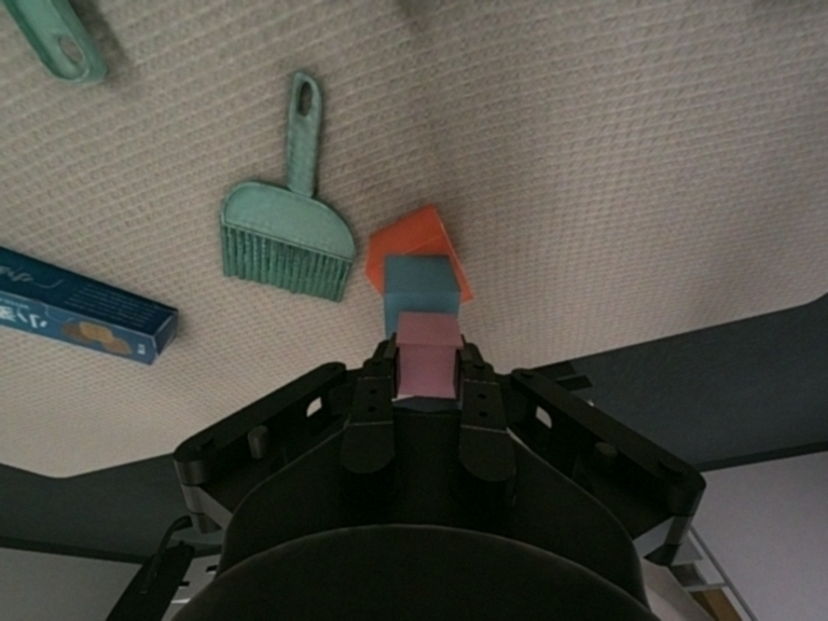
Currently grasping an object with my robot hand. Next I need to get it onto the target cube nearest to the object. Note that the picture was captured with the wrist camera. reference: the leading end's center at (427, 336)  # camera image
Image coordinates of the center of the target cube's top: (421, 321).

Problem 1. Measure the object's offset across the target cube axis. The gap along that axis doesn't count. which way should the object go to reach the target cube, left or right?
left

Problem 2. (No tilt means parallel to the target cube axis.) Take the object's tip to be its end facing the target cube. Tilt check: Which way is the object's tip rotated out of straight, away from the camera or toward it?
The tip is rotated 15° away from the camera.

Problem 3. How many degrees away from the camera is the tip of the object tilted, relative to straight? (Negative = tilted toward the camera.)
15°

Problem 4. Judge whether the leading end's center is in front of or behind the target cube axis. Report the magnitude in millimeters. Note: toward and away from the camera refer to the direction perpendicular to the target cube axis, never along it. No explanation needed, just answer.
0 mm

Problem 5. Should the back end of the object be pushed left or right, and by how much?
Right, 5°

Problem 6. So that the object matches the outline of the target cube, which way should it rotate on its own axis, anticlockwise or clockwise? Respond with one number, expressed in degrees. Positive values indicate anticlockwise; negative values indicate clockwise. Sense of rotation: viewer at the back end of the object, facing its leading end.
-1
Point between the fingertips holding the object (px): (427, 352)
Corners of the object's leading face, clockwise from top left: (399, 311), (456, 313), (452, 360), (400, 358)
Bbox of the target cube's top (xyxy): [382, 291, 462, 348]
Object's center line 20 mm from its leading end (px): (426, 355)
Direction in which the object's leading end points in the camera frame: [0.06, -0.44, 0.90]
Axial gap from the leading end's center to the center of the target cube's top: 15 mm
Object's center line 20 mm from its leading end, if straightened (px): (431, 361)
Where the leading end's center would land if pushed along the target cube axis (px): (424, 321)
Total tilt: 16 degrees
